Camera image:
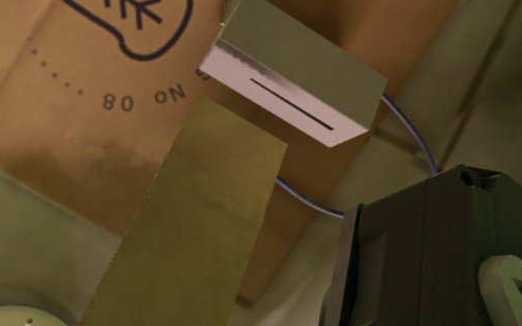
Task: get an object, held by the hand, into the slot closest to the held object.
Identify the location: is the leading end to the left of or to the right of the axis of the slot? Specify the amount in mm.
Left, 16.7 mm

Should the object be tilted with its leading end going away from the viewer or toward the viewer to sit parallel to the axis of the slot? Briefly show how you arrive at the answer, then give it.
If it were straight, the object would be seen about 68° from end-on
It's seen about 53° from end-on
Its back end leans 68 - 53 = 15° toward the viewer, so its leading end points away from the viewer
=> Toward

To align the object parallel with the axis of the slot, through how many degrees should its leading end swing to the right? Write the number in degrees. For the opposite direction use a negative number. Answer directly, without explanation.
4

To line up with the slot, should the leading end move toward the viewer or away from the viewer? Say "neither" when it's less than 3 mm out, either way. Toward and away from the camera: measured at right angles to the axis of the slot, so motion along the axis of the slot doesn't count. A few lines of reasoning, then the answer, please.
Leading end at (244, 119), slot at (291, 105)
Gap along the axis ≈ 22.5 mm
Pushed straight in, it lands at (264, 78)
Its miss has a component of 12.4 px toward the viewer
Scale that way ≈ 0.98 px/mm
Offset = 12.4 / 0.98 = 12.7 mm
=> Away

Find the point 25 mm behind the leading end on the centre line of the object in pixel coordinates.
(224, 165)

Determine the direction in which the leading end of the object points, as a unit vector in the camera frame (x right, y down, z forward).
[0.28, -0.68, 0.68]

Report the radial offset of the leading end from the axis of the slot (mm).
21.0 mm

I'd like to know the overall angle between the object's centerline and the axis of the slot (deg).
16°
